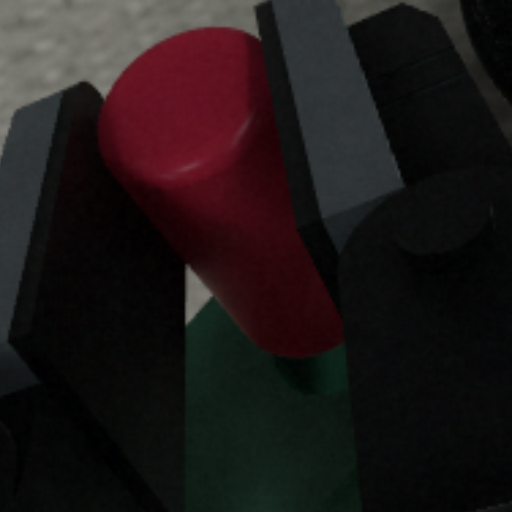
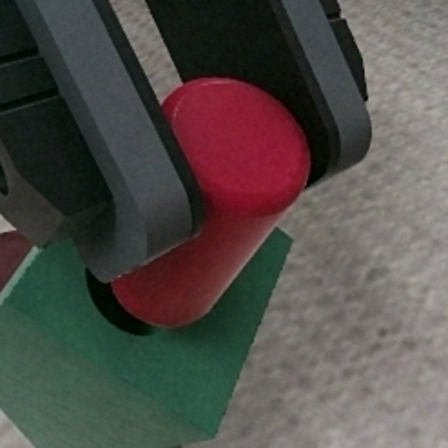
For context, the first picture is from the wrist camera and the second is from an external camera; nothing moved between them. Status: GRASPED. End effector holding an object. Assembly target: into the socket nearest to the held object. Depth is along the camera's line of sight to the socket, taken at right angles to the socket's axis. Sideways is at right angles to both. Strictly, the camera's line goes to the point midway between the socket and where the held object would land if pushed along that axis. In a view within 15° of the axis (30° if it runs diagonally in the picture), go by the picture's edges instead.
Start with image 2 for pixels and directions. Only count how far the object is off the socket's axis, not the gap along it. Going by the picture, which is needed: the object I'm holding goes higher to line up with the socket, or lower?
higher
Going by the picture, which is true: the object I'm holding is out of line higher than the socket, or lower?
lower
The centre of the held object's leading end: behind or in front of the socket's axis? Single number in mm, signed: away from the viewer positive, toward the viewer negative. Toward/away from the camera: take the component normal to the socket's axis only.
0.4
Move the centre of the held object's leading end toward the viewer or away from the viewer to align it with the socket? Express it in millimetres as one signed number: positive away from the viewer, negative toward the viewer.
-0.4
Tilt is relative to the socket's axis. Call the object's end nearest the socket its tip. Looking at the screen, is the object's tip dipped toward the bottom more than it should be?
Yes
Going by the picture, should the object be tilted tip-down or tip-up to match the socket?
tip-up
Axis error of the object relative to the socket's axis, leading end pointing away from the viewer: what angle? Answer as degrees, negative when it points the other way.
7.5
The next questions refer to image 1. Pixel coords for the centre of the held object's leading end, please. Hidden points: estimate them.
(311,293)
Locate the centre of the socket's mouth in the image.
(341,325)
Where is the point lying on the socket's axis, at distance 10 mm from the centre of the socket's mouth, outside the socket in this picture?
(296,274)
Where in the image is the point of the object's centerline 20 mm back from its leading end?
(244,192)
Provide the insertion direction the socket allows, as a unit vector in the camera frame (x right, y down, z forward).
[0.55, 0.59, 0.60]
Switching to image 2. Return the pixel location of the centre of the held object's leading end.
(163,277)
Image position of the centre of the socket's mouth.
(140,280)
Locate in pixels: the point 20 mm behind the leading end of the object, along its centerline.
(199,209)
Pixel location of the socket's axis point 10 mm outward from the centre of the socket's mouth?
(170,259)
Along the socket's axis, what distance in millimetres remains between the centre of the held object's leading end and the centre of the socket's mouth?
5.2 mm
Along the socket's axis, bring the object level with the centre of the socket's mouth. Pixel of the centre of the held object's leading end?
(148,287)
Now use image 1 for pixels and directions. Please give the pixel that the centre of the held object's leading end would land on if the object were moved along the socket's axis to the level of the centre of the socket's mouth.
(334,318)
